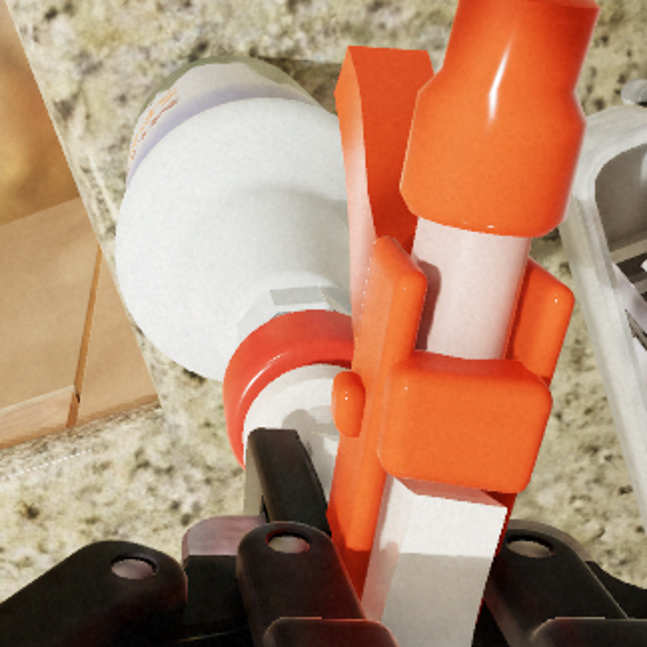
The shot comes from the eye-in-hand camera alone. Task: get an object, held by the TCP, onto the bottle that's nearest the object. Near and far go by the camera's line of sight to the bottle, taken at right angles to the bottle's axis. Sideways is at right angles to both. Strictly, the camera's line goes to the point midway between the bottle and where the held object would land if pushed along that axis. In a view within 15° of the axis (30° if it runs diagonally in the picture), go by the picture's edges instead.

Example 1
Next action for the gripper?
Tilt the object's tail end 2° nearer to the camera, pivoting on its leading end. Move the object 4.6 mm further from the camera. Then guide it straight on.
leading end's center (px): (309,390)
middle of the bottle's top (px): (301,360)
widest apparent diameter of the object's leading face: 177 px
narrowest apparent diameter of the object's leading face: 155 px
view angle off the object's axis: 27°
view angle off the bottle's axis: 23°
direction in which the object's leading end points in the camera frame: [0.05, -0.41, 0.91]
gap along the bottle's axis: 25.4 mm
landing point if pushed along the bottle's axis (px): (292,342)
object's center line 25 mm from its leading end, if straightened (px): (330,448)
